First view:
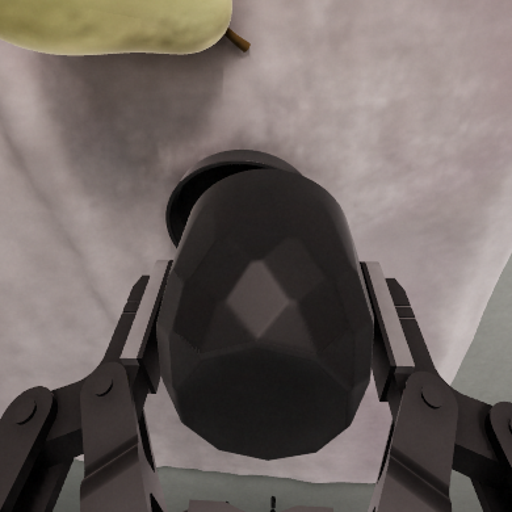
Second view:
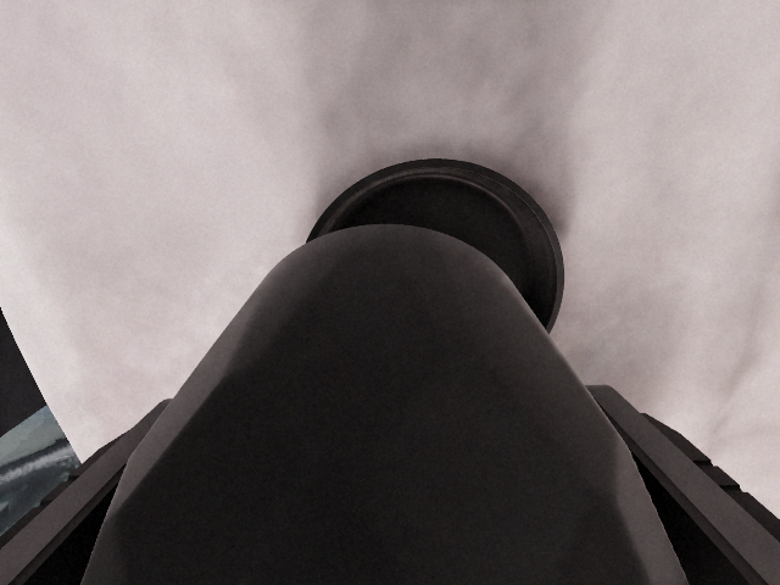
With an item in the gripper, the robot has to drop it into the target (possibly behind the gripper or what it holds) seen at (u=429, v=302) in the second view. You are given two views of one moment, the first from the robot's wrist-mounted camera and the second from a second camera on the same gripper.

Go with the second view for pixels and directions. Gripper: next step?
Tilt the item's rear end 6° to the near side, pivoting on its leading end. Shift the item 14.0 mm right and 7.7 mm to the near side. Then push it straight in.
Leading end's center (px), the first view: [266, 241]
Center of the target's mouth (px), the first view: [242, 227]
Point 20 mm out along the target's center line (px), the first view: [239, 257]
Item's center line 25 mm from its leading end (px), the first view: [265, 284]
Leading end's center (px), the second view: [387, 362]
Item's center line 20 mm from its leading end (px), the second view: [385, 425]
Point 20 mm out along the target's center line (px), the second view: [438, 334]
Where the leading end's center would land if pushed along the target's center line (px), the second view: [387, 328]
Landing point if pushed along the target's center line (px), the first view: [267, 214]
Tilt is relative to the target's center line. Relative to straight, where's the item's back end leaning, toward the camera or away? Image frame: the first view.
It's leaning toward the camera.
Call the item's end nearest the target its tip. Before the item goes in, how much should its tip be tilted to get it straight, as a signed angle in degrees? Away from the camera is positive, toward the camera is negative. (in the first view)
-6°
